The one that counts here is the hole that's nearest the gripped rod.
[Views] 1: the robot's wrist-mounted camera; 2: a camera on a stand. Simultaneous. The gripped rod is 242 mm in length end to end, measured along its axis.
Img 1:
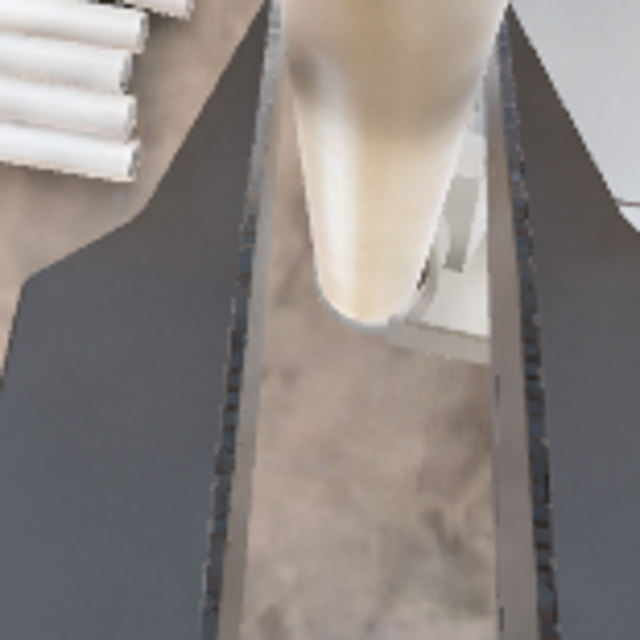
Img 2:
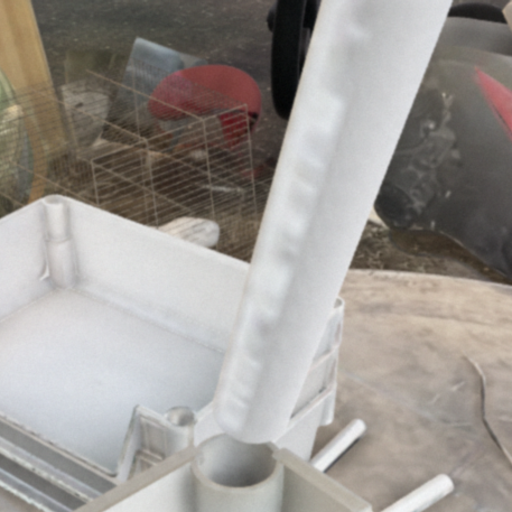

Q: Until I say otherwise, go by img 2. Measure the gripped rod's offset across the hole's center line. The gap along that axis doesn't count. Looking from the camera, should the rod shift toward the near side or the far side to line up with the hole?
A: Far side

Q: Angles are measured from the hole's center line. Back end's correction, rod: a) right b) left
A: b

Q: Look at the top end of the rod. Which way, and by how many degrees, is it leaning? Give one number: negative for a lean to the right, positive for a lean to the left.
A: -11°

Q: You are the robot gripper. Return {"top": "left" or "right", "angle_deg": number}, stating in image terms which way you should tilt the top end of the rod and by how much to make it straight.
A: {"top": "left", "angle_deg": 11}

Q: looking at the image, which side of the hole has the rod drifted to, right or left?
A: right

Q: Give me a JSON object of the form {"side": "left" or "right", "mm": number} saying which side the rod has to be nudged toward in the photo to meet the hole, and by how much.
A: {"side": "left", "mm": 2}

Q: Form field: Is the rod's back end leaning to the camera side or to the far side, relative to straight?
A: The back end leans 15° to the camera side.
